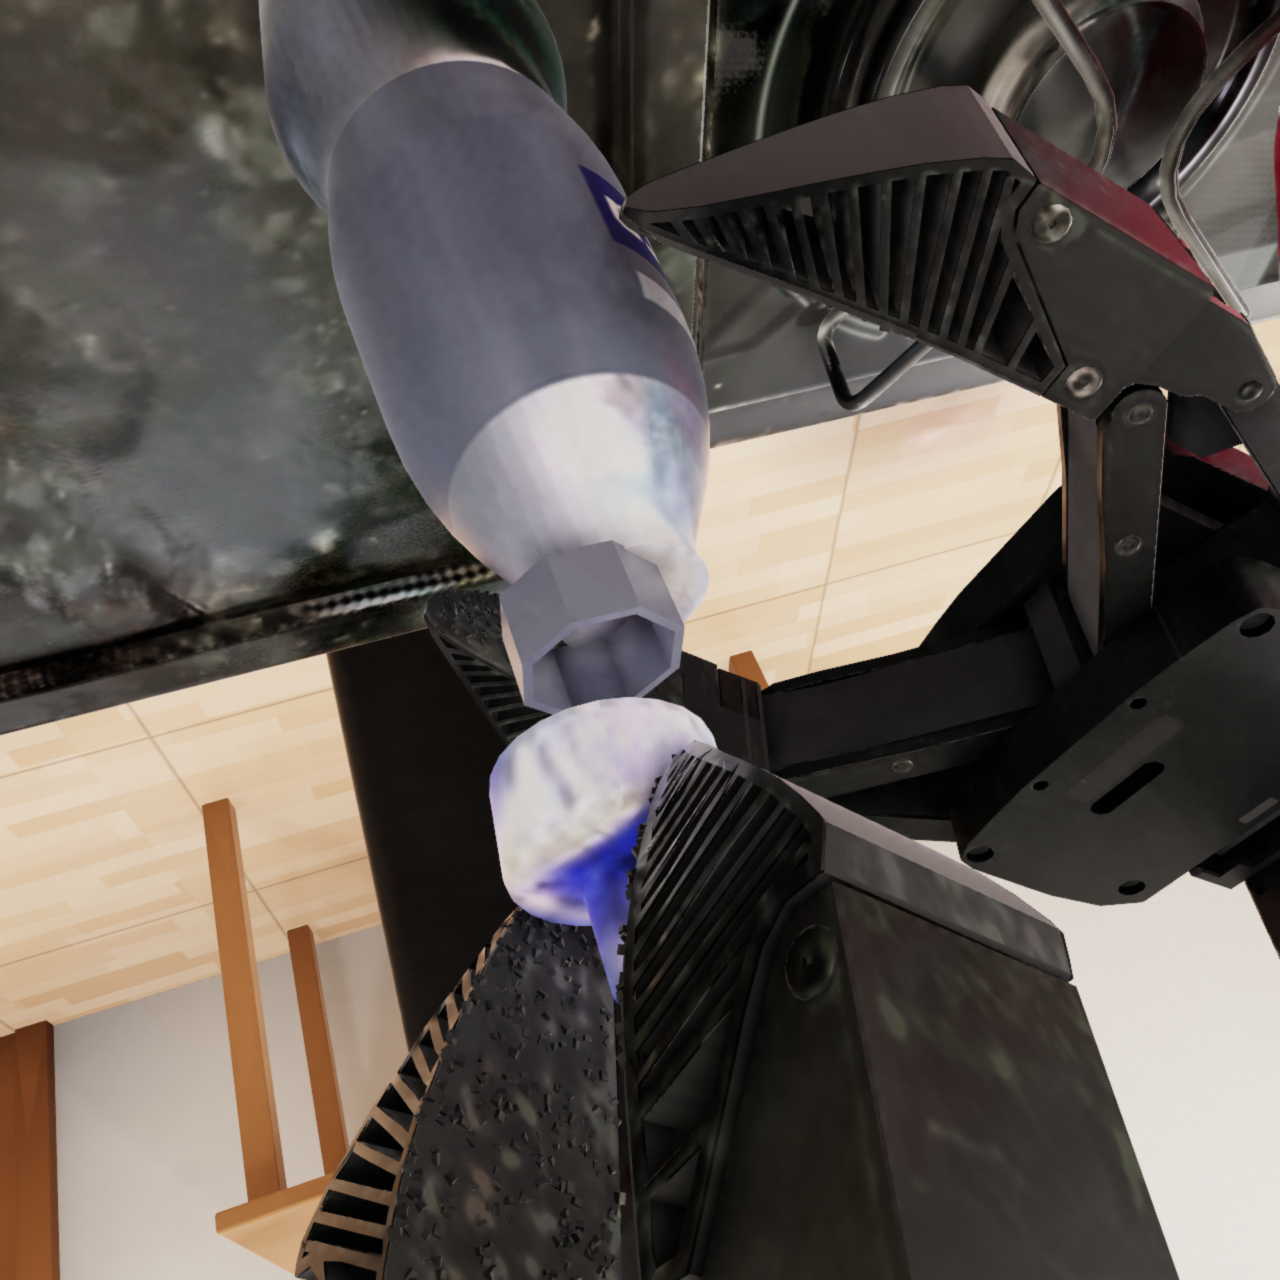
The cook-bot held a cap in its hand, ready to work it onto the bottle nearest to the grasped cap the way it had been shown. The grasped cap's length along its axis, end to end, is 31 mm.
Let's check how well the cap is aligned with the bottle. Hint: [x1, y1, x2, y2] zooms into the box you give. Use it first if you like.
[360, 510, 770, 920]
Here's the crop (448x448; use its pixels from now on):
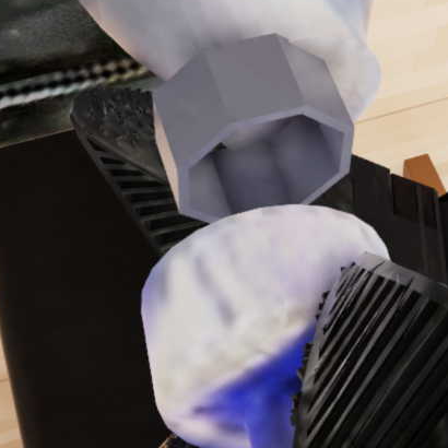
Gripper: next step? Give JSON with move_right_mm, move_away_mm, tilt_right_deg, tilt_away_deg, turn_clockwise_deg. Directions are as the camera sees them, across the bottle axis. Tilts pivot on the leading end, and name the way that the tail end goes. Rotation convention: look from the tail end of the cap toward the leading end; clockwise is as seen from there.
{"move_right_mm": 5.0, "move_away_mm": -0.1, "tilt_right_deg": 5, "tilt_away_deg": 5, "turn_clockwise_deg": 0}
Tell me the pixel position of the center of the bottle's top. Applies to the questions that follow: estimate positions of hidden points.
[267, 170]
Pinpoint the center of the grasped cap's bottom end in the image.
[265, 282]
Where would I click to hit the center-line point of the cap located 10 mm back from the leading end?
[282, 352]
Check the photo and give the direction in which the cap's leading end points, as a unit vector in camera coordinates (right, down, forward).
[-0.22, -0.74, 0.64]
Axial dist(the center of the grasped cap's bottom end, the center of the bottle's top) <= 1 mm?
no
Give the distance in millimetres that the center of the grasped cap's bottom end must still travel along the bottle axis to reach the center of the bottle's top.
15 mm
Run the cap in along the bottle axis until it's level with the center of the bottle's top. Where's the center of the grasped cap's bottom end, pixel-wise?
[230, 185]
